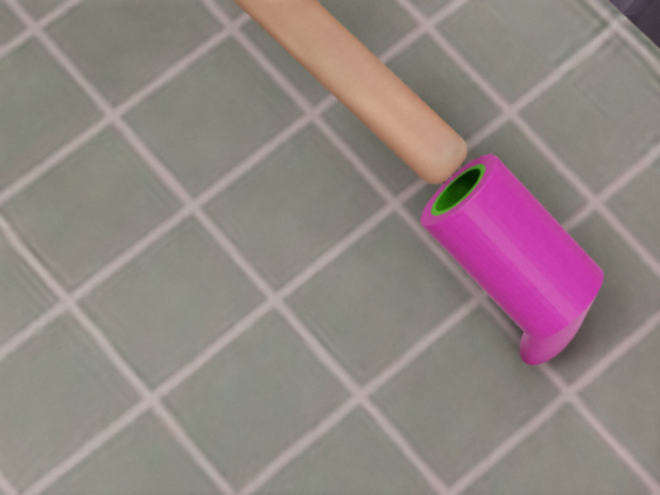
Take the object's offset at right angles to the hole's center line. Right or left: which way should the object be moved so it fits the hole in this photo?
left
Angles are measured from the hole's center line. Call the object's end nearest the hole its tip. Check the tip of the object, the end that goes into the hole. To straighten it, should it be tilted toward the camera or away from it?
Away from it
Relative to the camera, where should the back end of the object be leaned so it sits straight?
Toward the camera
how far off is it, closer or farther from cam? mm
closer, 6.8 mm
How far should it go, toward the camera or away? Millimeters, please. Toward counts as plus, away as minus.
-6.8 mm
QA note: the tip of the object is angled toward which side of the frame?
Right
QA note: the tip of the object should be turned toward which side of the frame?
Left
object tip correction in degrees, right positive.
-3.4
